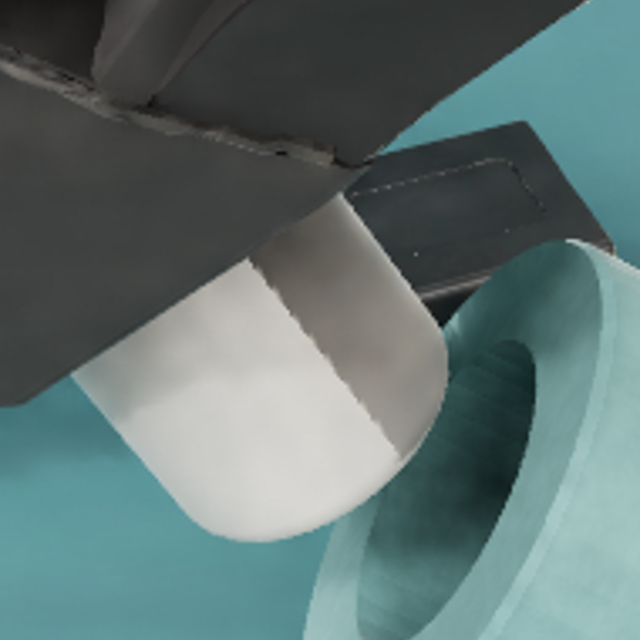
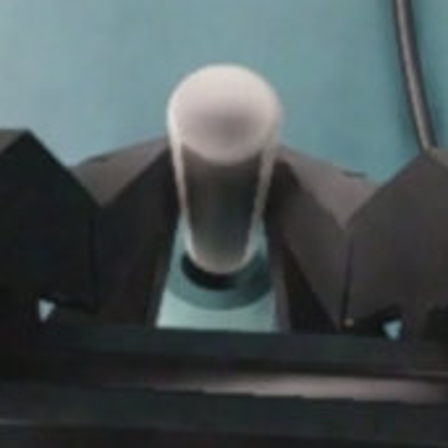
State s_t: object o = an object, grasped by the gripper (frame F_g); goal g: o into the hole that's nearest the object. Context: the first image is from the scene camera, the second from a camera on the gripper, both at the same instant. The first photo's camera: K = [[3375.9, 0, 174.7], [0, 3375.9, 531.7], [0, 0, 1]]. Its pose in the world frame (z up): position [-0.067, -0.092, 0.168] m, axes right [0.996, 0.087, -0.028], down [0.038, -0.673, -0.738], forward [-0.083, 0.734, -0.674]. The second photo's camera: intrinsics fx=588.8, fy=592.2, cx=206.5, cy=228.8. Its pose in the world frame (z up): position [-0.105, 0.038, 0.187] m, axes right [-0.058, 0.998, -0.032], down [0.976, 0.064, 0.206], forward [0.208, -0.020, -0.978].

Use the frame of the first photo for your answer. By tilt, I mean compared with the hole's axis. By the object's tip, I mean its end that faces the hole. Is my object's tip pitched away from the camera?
Yes.
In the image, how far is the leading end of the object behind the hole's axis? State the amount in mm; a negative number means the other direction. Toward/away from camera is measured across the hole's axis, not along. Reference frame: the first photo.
0.5
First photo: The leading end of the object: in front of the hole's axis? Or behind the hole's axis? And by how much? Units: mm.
behind, 0.5 mm
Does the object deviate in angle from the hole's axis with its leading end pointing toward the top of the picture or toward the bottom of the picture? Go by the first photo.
down
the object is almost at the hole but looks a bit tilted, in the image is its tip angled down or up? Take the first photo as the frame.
its tip is angled down.
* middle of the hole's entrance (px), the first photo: (443, 494)
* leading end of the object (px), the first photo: (327, 438)
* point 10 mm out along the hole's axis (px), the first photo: (277, 413)
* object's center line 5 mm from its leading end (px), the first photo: (276, 373)
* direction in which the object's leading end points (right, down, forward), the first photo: [0.54, 0.65, 0.54]
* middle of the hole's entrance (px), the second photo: (217, 263)
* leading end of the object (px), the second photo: (220, 242)
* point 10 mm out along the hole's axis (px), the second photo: (220, 232)
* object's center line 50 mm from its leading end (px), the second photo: (227, 139)
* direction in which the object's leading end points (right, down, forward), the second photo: [0.00, 0.33, 0.94]
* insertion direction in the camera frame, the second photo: [-0.03, 0.73, 0.68]
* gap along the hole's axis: 6.9 mm
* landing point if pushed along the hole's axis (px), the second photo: (219, 262)
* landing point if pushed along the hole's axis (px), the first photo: (440, 493)
